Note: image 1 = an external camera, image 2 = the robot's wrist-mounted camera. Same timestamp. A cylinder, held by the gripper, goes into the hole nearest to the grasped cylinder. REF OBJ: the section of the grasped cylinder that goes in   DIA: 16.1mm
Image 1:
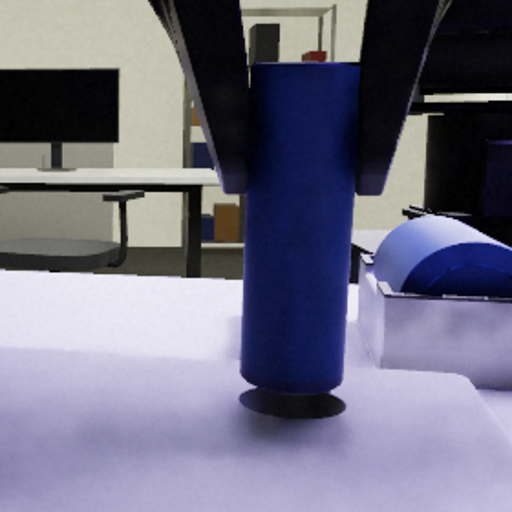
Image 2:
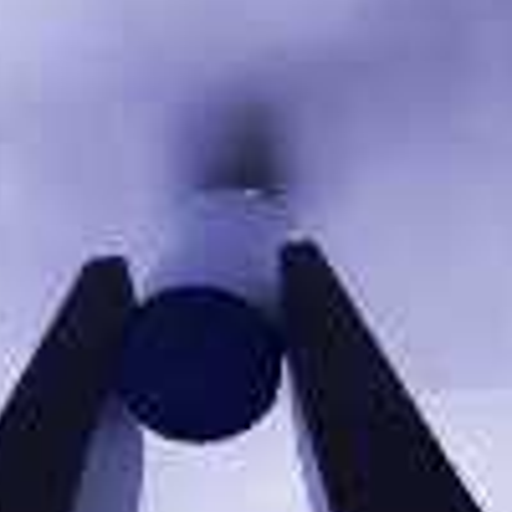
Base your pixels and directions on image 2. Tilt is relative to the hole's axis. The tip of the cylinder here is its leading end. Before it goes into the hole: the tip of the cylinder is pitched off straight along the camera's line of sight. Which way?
Away from the lens

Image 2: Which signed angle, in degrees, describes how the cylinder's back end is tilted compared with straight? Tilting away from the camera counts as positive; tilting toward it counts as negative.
-4.6°

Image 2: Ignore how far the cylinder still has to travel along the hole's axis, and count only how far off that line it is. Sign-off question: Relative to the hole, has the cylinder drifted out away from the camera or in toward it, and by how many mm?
In toward the camera, 1.5 mm
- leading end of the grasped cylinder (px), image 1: [290, 377]
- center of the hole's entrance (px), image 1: [291, 401]
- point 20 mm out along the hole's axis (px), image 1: [295, 279]
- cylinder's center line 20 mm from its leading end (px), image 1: [296, 255]
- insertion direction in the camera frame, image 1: [0.00, 0.99, 0.13]
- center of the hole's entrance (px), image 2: [232, 248]
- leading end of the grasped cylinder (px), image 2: [231, 247]
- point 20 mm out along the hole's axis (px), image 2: [224, 300]
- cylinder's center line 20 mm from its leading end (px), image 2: [221, 287]
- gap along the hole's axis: 4.4 mm
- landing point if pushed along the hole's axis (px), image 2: [233, 237]
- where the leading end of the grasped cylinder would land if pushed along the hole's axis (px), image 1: [289, 403]

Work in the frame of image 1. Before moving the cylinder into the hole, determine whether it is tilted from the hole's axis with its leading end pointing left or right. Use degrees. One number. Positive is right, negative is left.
-0.6
